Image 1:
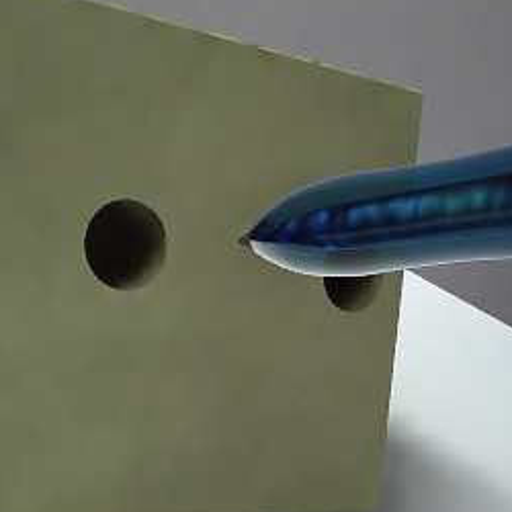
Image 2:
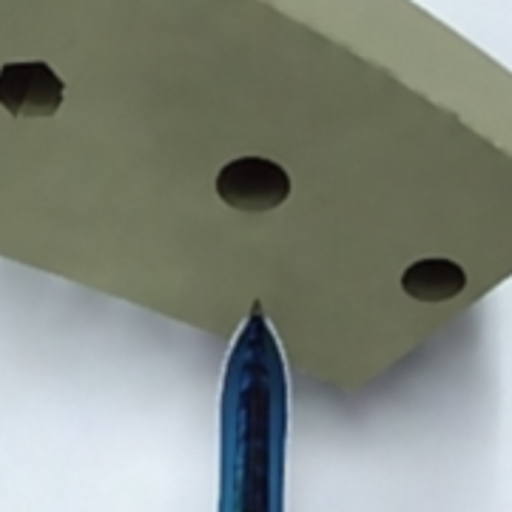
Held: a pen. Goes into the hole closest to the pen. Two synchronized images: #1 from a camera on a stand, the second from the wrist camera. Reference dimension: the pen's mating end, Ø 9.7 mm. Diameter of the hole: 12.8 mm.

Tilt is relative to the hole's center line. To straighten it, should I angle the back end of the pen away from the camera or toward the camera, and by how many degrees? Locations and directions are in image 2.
Away from the camera, 4 degrees
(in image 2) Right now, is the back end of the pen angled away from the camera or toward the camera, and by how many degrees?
Toward the camera, 4 degrees
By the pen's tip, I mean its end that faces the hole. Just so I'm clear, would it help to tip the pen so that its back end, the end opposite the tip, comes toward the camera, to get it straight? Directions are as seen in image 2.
No
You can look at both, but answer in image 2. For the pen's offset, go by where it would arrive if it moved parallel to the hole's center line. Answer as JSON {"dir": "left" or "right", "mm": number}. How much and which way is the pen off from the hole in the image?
{"dir": "right", "mm": 1.6}
